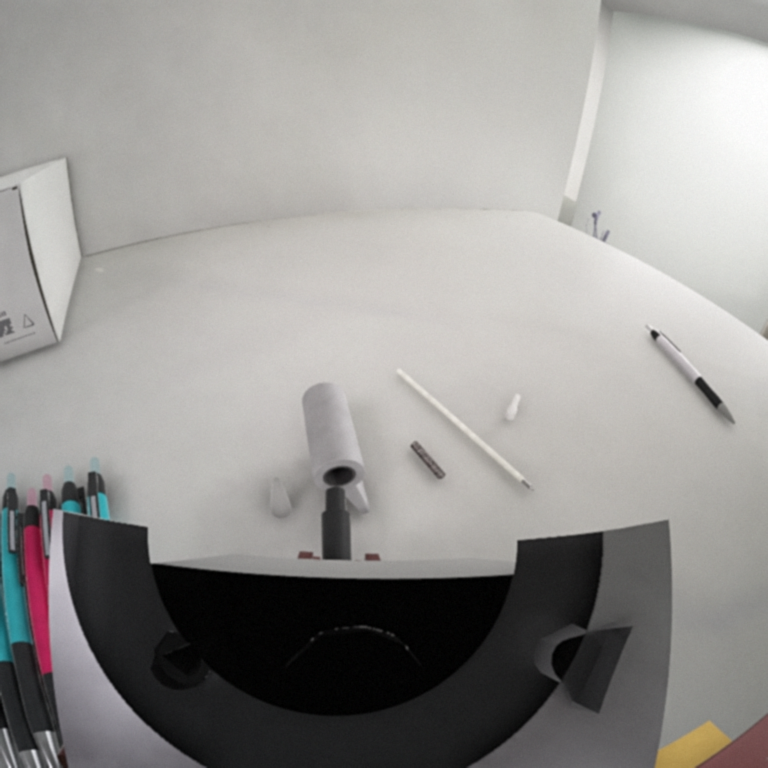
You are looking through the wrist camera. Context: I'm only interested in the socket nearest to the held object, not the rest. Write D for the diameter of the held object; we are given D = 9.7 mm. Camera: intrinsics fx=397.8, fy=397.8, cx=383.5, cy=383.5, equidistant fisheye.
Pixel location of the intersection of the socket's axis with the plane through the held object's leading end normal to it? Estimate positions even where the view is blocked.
(344, 499)

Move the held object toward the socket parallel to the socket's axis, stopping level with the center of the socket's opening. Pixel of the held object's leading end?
(330, 468)

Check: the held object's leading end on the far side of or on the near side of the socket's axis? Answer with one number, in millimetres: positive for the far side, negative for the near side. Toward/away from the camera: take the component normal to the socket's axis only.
-5

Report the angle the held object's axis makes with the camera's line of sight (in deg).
59

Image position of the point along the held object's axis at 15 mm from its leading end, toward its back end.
(336, 532)

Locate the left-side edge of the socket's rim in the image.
(325, 479)

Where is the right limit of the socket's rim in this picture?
(353, 473)

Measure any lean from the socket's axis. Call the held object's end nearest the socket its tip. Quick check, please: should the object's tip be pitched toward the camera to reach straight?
No

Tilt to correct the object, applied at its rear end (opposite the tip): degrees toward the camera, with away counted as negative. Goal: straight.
4°

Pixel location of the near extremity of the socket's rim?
(337, 467)

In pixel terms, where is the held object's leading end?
(335, 492)

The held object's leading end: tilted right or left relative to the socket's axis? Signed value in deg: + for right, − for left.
9

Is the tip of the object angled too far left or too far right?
Too far right

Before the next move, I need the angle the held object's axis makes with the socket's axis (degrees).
10
